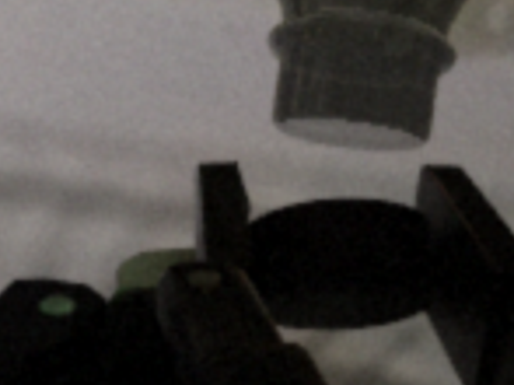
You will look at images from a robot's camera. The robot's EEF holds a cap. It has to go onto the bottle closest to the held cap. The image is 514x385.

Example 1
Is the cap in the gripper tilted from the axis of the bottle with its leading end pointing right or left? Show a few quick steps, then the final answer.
Leading end at (334, 232)
10 mm back along its center line: (338, 291)
If it were straight, that would be at (325, 293)
The difference has a component of 12.7 px right
At about 6.33 px/mm, that's 12.7 / 6.33 = 2.0 mm
Its back end leans asin(2.0 / 10) = 12° that way, so its leading end points left
Answer: Left
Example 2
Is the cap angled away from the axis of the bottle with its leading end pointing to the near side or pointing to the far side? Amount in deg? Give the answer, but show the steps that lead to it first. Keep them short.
If it were straight, the cap would be seen about 85° from end-on
It's seen about 70° from end-on
Its back end leans 85 - 70 = 15° to the near side, so its leading end points to the far side
Answer: 15° to the far side
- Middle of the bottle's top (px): (347, 136)
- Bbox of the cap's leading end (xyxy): [241, 197, 429, 262]
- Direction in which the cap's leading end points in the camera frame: [-0.01, -0.93, 0.36]
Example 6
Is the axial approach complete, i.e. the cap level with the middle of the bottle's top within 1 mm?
No
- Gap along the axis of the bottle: 14.4 mm
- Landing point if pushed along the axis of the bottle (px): (347, 145)
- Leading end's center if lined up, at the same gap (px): (333, 227)
